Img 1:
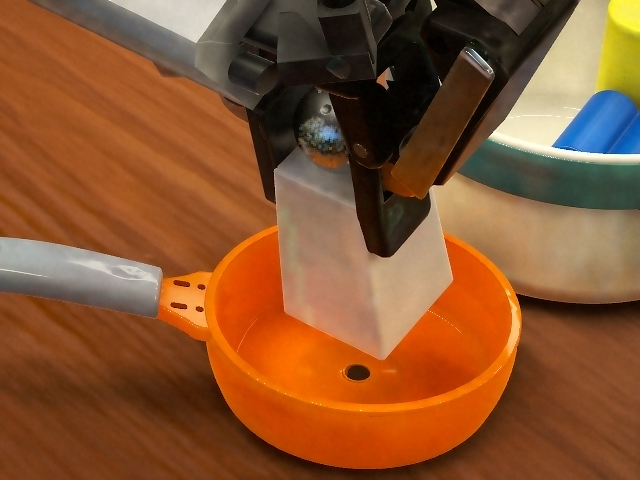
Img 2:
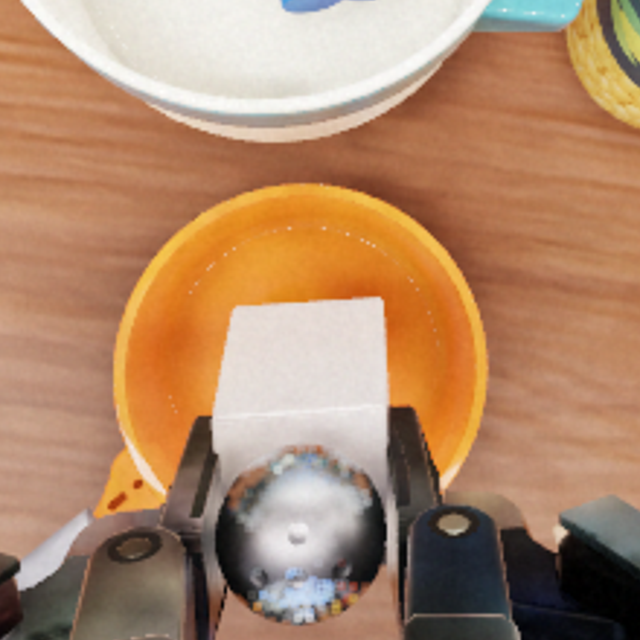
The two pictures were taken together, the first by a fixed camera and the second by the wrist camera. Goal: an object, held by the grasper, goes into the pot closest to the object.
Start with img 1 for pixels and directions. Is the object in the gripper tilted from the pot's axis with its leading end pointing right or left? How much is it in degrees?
Right, 9°

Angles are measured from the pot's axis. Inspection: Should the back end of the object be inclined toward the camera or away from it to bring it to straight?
The back end should be inclined 11° away from the camera.

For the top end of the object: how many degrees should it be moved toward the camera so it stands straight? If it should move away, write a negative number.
-11°

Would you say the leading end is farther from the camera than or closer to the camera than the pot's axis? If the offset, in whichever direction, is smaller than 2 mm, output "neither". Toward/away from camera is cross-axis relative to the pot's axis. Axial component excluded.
neither

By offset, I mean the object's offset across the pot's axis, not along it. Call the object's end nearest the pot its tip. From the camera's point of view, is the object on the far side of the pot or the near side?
The near side

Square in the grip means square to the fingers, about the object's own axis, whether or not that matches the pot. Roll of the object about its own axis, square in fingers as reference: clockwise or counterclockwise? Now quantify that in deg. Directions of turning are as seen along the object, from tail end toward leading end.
Counterclockwise, 1°

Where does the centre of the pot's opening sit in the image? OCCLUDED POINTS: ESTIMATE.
(363, 307)

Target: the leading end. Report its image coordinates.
(369, 297)

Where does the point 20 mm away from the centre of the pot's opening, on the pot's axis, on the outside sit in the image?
(367, 250)

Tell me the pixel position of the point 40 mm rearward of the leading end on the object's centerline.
(354, 198)

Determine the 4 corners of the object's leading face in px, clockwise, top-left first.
(355, 235), (455, 281), (383, 363), (282, 313)

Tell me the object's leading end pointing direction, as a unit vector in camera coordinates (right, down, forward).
[0.12, 0.68, 0.72]

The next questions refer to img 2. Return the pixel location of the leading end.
(312, 372)

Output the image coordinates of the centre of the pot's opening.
(304, 368)

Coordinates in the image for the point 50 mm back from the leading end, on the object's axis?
(306, 476)

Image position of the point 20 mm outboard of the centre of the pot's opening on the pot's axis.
(301, 378)

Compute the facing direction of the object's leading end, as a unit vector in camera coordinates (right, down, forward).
[-0.07, -0.14, 0.99]

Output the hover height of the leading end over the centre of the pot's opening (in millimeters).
4.7 mm

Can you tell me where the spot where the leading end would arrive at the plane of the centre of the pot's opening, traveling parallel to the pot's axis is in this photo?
(313, 369)

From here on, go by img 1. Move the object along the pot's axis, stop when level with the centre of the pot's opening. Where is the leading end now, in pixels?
(368, 310)
